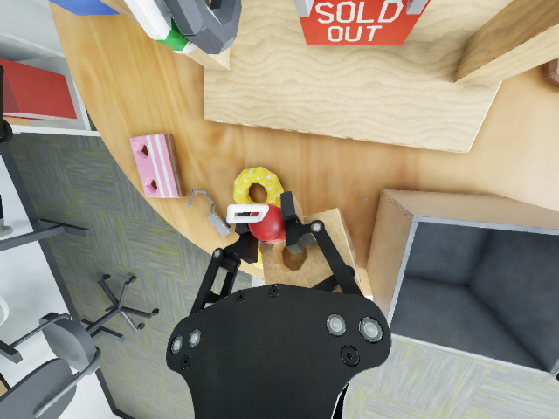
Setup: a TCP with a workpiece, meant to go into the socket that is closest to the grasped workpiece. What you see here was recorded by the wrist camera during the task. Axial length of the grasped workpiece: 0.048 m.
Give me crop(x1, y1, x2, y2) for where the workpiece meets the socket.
crop(200, 150, 340, 290)
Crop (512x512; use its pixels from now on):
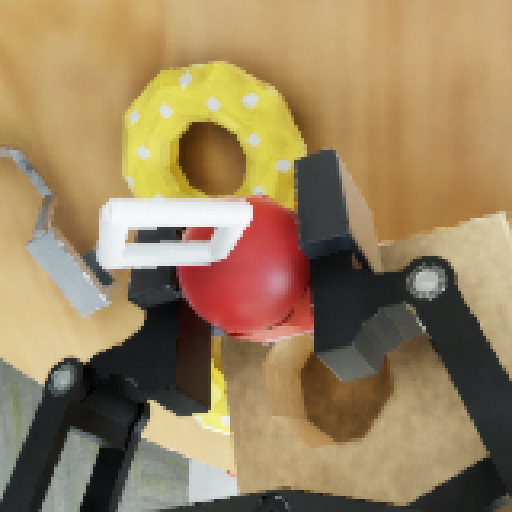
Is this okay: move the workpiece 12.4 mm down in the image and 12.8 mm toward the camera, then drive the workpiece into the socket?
Not yet. Swing the workpiece's back end 4° up in the image, pivoting on its leading end. Then make that move, and push it straight in.
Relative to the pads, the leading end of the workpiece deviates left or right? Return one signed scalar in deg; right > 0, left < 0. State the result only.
0
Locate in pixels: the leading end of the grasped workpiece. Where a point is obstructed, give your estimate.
(279, 276)
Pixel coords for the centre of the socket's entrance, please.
(325, 375)
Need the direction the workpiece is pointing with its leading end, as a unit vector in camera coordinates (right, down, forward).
[0.38, 0.23, 0.89]
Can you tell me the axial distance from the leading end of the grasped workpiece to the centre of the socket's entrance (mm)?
7.5 mm
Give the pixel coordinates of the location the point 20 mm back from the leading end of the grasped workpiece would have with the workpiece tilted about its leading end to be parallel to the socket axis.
(230, 246)
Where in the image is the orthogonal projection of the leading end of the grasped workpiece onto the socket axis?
(311, 371)
